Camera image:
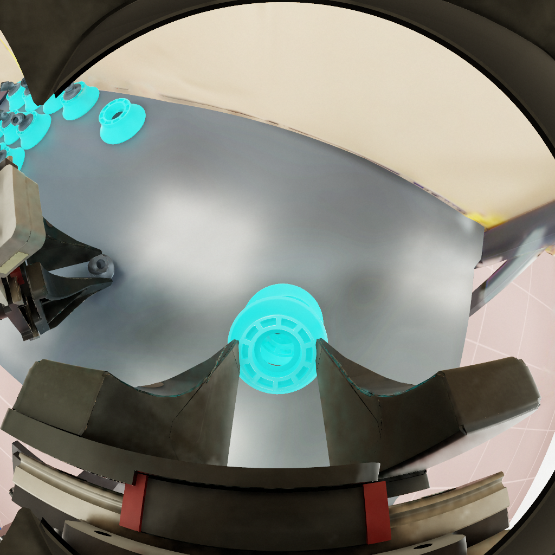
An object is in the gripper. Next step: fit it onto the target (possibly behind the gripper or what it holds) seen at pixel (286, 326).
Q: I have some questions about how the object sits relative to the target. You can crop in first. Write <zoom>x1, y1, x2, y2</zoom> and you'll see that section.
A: <zoom>190, 300, 350, 460</zoom>
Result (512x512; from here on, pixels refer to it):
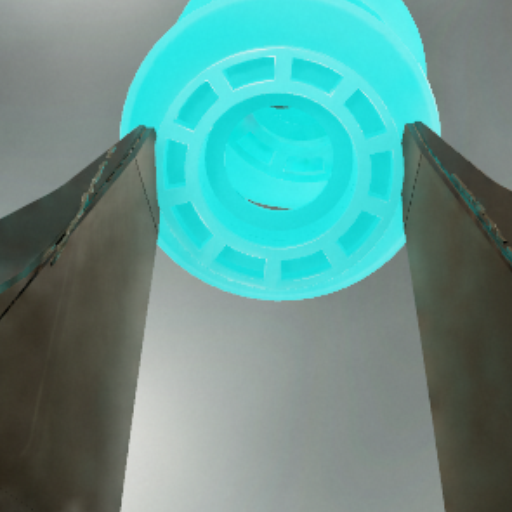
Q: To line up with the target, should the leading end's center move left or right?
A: Right
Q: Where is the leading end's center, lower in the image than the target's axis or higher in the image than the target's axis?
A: Lower
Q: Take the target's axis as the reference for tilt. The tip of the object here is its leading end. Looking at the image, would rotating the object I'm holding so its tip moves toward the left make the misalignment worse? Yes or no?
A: No
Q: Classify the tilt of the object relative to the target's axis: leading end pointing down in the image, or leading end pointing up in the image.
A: Up
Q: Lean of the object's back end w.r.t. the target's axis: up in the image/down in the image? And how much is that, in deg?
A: Down, 1.7°
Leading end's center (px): [280, 147]
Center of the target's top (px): [308, 85]
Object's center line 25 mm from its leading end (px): [277, 171]
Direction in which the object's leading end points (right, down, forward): [0.02, 0.09, 1.00]
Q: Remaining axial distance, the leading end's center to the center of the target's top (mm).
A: Hard to tell from nearly end-on: probably 7 to 26 mm. A look from the side would settle it.
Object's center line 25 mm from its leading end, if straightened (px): [291, 166]
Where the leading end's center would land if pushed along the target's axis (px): [275, 138]
